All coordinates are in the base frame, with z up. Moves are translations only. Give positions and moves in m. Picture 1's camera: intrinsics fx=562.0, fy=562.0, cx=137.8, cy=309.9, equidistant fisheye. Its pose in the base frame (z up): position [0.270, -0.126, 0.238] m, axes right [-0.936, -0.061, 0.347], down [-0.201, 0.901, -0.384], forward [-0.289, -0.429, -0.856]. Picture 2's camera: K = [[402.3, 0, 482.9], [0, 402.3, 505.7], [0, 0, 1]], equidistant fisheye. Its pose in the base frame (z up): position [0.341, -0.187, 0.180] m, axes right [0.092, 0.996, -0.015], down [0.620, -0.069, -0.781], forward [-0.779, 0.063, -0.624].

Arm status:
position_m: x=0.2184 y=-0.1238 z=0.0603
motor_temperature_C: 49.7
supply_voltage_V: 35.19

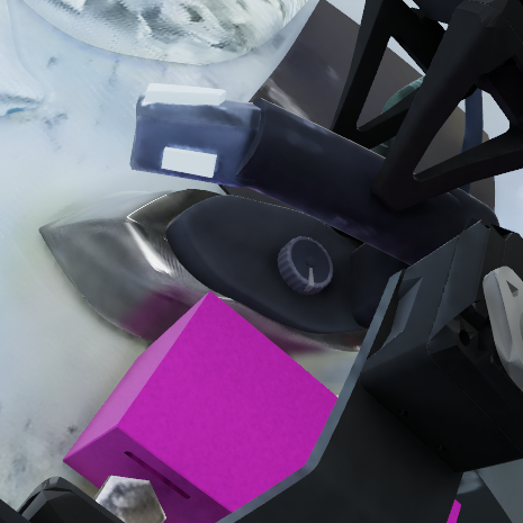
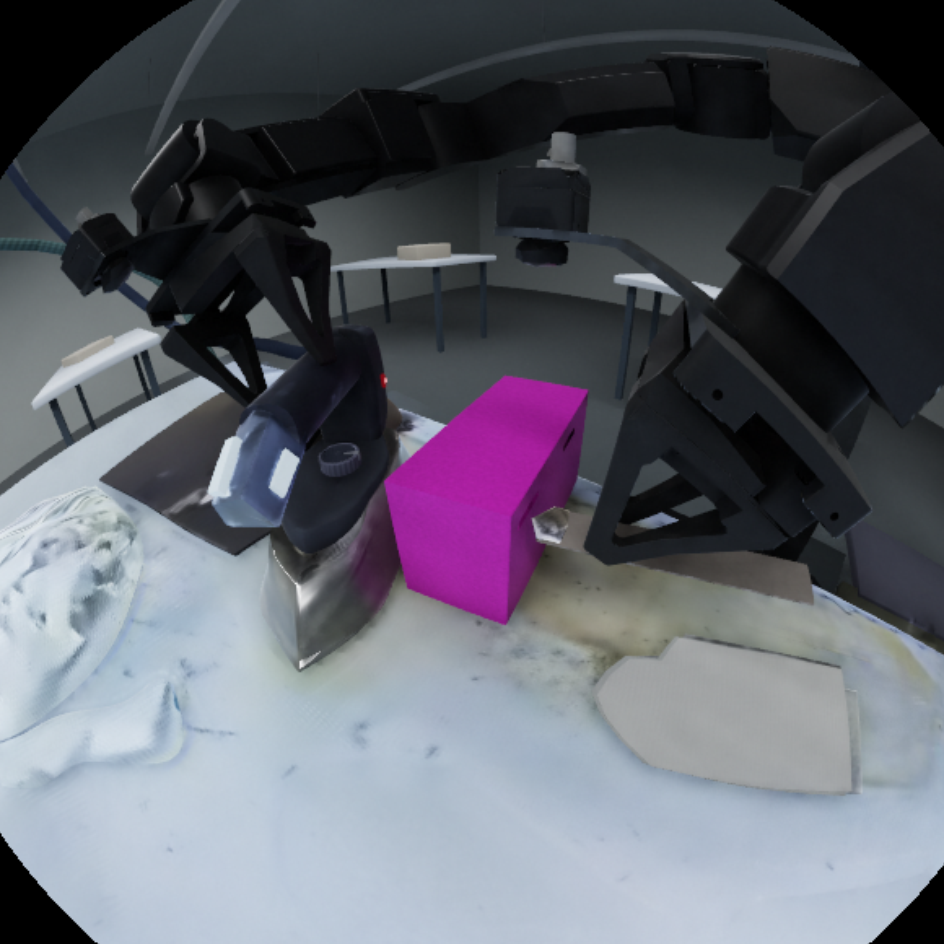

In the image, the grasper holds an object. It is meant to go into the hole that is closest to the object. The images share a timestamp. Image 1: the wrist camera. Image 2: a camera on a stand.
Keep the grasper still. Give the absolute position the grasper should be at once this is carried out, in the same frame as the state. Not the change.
x=0.2184 y=-0.1238 z=0.0603
